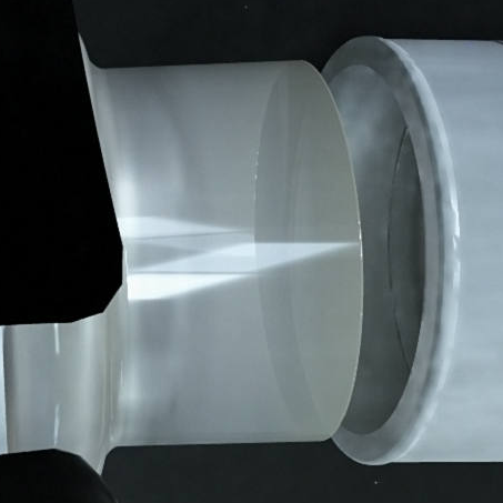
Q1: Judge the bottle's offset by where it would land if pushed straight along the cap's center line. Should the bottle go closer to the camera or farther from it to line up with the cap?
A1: Farther

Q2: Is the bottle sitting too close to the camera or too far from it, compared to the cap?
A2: Too close

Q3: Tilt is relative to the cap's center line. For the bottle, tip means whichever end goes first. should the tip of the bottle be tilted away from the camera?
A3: yes

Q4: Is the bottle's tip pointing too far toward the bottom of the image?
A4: No

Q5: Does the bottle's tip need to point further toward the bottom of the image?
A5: Yes
